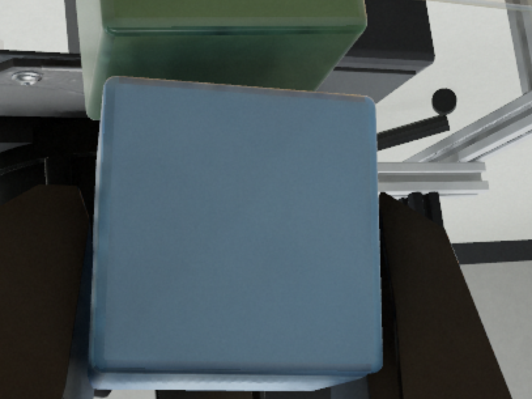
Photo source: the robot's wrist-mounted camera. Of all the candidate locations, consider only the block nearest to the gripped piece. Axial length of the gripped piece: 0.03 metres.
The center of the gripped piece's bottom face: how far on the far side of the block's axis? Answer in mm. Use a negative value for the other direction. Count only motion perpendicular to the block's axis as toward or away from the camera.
-0.1

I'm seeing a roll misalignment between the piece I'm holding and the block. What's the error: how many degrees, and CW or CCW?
3° CCW

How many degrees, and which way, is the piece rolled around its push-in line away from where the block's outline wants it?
3° counterclockwise.

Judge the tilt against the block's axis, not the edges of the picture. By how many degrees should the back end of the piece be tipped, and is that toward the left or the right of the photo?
7°, toward the right.

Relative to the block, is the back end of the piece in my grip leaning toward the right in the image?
No

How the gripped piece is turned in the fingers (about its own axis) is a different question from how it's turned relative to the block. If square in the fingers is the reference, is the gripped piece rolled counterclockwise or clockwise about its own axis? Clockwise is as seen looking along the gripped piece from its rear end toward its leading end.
clockwise

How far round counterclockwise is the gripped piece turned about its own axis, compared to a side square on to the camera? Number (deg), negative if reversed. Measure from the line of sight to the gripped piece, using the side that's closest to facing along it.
-8

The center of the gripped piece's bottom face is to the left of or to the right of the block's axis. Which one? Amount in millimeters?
0.2 mm right

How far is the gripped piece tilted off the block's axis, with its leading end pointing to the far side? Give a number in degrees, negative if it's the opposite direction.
1

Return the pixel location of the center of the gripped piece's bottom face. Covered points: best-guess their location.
[225, 125]

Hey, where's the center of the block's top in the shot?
[217, 79]

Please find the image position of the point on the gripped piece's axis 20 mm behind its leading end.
[222, 293]

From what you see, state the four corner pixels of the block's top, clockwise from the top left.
[102, 30], [374, 28], [301, 115], [85, 123]

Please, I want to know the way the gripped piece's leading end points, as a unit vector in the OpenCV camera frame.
[0.00, -0.97, 0.24]

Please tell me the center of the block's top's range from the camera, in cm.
11.7 cm

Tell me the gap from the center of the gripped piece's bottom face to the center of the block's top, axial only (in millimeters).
5.8

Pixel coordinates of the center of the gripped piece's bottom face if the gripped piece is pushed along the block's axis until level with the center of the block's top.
[219, 79]

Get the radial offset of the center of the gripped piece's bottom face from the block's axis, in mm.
0.2
